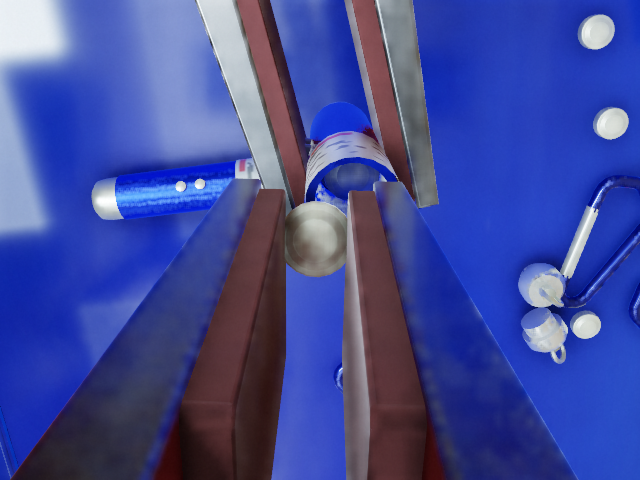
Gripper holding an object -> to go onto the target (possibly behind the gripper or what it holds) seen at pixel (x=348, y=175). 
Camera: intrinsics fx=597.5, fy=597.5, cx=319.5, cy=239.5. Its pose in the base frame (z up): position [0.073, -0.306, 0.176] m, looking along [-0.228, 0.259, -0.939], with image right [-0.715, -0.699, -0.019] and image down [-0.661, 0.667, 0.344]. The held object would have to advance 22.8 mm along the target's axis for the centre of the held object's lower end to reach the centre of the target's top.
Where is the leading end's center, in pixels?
(316, 237)

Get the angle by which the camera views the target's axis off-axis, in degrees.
14°

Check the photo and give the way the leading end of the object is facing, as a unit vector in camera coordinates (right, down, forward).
[0.02, -0.11, 0.99]

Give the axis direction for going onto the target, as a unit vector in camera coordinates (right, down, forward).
[0.02, -0.34, 0.94]

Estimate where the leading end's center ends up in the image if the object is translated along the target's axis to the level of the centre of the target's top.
(320, 188)

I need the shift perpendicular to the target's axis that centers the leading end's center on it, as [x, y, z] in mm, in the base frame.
[-1.7, -4.6, 0.0]

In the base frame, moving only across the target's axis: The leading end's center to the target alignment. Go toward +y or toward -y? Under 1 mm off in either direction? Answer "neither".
-y

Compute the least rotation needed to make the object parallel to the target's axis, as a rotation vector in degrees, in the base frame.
[-10, -10, 0]

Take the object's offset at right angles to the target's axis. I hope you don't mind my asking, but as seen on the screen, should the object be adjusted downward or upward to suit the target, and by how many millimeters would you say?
Upward, 2 mm

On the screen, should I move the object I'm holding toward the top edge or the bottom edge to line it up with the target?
top

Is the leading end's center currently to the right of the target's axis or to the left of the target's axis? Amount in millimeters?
left, 4 mm

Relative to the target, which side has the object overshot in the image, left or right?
Left

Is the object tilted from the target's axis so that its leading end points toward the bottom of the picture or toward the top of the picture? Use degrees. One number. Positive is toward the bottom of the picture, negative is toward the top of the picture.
+14

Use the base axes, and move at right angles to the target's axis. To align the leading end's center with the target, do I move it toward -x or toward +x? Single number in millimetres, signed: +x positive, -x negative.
-2

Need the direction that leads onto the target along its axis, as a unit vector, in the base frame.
[0.00, 0.00, -1.00]
